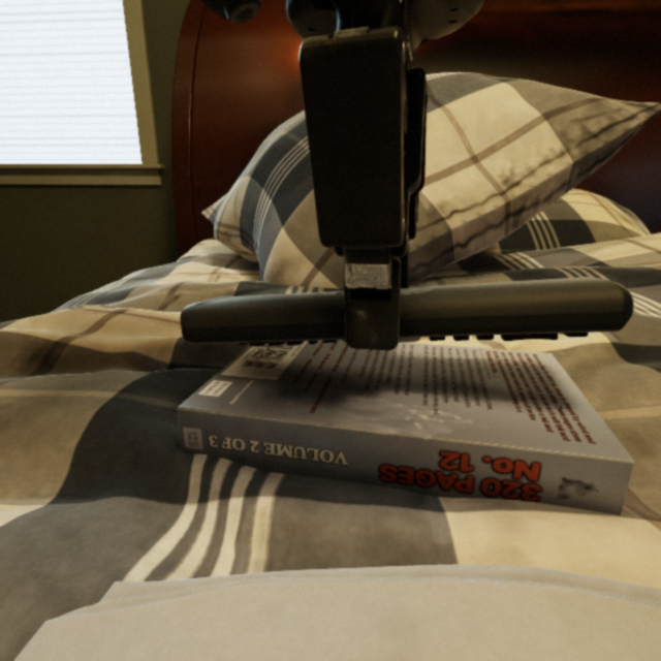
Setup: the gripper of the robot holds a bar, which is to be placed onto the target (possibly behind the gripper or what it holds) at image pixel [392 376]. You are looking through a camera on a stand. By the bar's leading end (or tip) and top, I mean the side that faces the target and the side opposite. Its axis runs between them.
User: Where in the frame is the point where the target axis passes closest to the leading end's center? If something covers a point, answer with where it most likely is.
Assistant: (394, 335)
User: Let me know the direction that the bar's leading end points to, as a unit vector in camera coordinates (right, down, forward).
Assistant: [0.07, 0.98, 0.17]
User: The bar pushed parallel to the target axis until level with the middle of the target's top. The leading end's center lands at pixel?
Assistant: (395, 378)
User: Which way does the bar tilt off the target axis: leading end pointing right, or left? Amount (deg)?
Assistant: Right, 6°
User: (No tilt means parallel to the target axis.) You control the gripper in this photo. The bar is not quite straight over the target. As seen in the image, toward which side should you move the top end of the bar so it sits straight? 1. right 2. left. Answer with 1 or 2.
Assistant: 1
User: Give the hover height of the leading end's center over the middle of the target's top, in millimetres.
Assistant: 21.3 mm
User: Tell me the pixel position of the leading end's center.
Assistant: (397, 336)
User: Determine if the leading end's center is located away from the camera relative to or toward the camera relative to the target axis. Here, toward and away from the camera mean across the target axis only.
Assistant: Toward
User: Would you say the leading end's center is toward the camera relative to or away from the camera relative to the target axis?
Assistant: Toward
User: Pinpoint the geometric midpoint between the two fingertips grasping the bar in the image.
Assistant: (379, 333)
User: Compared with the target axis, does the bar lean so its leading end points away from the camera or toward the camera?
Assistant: Toward
